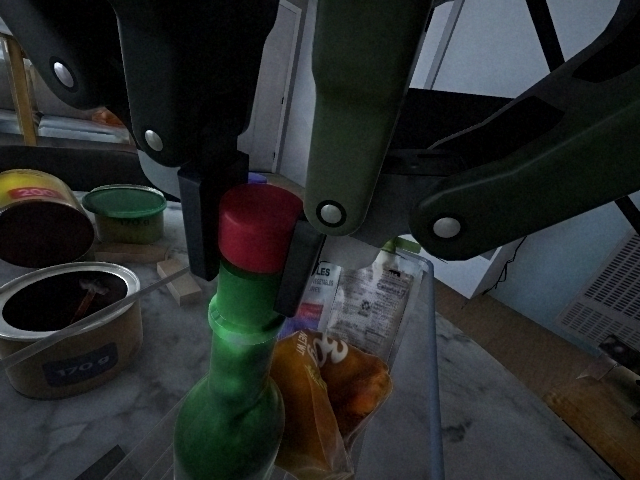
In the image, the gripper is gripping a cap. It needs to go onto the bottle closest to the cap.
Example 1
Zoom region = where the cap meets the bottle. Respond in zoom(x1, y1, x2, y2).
zoom(180, 170, 330, 320)
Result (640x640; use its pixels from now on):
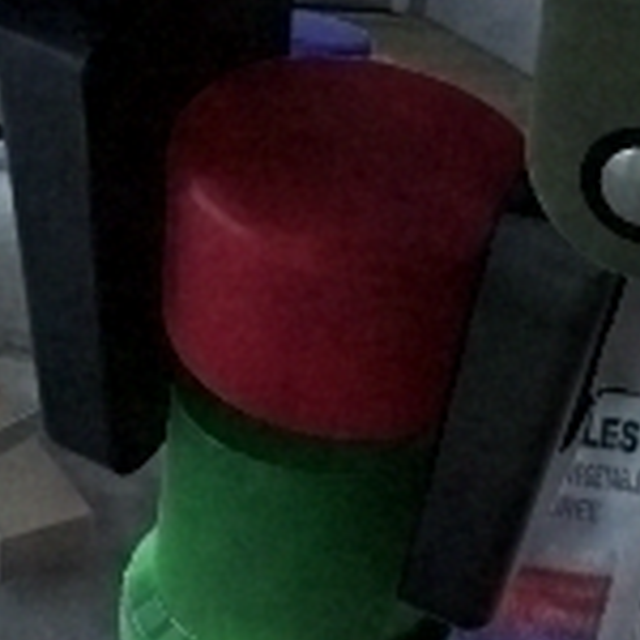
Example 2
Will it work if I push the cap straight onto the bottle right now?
No. Tilt the cap's top 14° away from the viewer, pivoting on its lower end. Then guide it straight on.
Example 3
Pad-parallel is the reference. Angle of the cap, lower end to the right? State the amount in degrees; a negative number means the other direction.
-1
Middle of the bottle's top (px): [328, 386]
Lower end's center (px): [346, 312]
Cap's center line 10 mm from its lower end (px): [367, 200]
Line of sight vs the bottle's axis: 58°
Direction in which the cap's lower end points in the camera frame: [-0.28, 0.74, 0.62]
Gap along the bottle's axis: 6.2 mm
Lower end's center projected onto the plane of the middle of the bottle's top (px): [334, 385]
